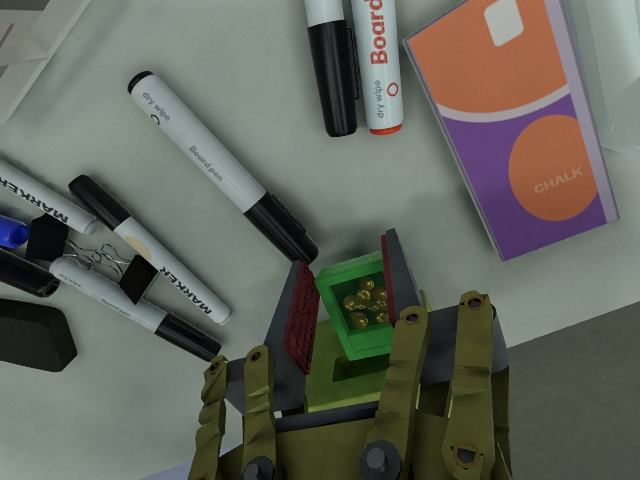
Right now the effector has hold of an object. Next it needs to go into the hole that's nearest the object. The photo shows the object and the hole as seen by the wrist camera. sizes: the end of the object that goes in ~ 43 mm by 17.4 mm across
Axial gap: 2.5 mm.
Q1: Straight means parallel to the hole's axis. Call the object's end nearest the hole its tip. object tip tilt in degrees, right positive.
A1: -7.4
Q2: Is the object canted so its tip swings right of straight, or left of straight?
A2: Left
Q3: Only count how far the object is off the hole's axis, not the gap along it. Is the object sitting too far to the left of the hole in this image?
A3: No
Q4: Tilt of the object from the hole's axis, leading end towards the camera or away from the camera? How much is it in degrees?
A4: Towards, 8.4 deg
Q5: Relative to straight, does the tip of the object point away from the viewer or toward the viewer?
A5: toward
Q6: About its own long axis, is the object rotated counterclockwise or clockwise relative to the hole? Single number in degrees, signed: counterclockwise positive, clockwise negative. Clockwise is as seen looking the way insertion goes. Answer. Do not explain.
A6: -0.1
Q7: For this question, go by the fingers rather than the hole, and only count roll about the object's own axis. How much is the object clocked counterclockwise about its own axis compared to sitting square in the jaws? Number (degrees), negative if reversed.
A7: -0.4
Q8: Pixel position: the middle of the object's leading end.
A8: (385, 345)
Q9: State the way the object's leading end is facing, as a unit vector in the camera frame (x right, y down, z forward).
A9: [0.38, 0.90, 0.23]
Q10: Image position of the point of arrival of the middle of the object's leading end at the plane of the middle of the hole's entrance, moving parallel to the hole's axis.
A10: (387, 348)
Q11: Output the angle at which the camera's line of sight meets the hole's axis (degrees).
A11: 47.6 deg
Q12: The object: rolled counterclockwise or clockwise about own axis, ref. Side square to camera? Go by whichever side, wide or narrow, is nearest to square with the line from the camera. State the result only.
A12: Clockwise
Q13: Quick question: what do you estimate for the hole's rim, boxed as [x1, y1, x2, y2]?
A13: [332, 339, 404, 382]
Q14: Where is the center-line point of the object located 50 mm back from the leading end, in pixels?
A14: (354, 269)
